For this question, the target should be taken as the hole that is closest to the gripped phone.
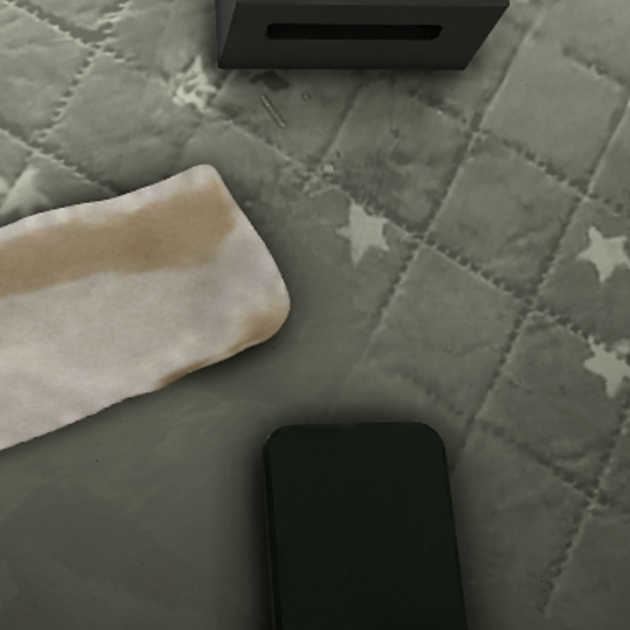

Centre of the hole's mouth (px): (353,32)
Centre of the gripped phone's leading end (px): (350,424)
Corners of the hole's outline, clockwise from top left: (267,23), (445,25), (435,40), (262,38)
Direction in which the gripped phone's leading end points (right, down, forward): [-0.04, -0.91, 0.41]
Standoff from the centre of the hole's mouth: 148.1 mm
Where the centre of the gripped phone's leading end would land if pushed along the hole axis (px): (320,58)
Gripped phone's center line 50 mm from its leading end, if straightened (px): (362,568)
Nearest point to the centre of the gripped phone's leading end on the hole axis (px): (388,412)
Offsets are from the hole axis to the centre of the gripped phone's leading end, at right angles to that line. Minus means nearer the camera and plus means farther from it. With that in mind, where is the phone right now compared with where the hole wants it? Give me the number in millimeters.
+22.3 mm
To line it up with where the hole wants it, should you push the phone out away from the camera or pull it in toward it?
Pull in
